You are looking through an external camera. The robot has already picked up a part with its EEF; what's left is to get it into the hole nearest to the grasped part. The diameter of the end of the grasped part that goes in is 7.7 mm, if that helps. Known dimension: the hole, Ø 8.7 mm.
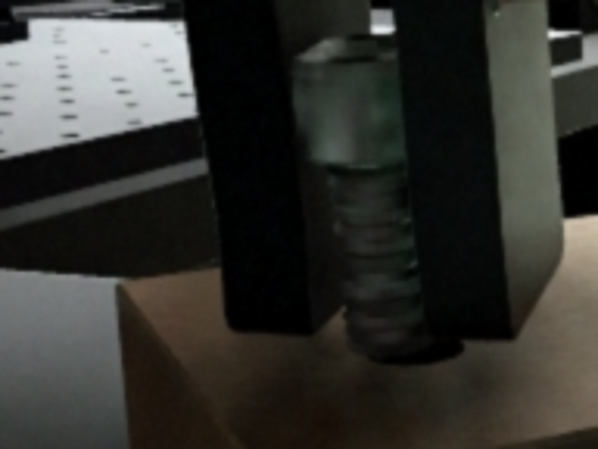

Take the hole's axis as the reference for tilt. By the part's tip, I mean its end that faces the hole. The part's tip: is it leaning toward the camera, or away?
away
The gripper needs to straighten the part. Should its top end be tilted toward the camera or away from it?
away
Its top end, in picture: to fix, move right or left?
right
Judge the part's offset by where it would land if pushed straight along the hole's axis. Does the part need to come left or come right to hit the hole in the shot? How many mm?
Right, 2 mm
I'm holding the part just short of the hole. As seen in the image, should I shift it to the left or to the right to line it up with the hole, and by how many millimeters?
To the right, 2 mm
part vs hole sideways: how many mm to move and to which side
2 mm, right
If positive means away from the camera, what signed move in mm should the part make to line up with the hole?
+5 mm
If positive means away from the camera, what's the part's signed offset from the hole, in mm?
-5 mm
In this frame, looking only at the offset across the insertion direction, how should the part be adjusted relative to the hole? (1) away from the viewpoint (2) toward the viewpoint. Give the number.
1
